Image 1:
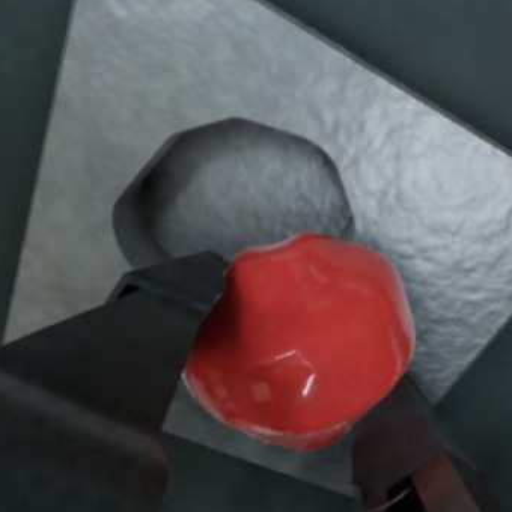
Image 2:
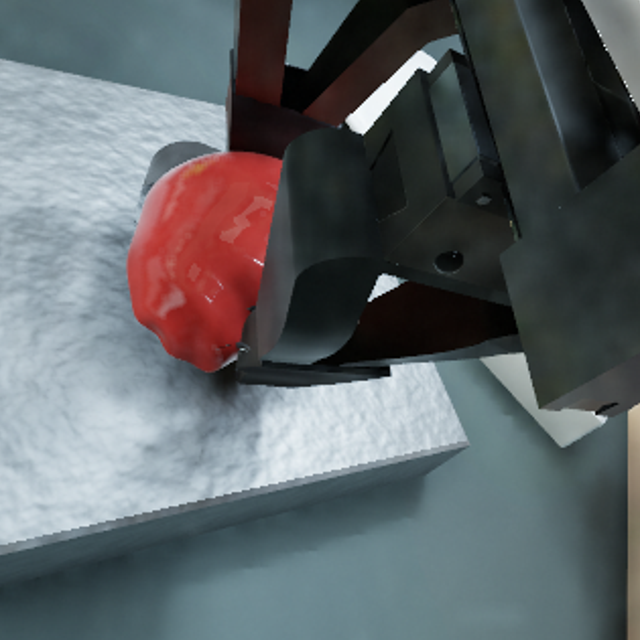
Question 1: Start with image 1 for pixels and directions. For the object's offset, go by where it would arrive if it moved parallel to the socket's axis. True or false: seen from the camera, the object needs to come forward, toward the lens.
True

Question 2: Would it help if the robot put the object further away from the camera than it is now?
No

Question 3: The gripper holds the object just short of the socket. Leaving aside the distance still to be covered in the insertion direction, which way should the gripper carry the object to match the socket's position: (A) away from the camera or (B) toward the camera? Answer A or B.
B

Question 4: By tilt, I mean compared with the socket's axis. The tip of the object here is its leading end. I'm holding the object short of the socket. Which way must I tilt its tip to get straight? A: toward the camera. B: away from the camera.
A

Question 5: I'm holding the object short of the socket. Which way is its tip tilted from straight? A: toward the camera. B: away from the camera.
B

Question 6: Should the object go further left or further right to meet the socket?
left

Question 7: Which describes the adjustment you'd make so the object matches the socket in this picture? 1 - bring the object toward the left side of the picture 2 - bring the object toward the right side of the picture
1

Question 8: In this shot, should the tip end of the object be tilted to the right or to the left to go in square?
It should be tilted to the right.

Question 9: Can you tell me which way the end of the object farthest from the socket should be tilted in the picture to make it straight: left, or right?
Left
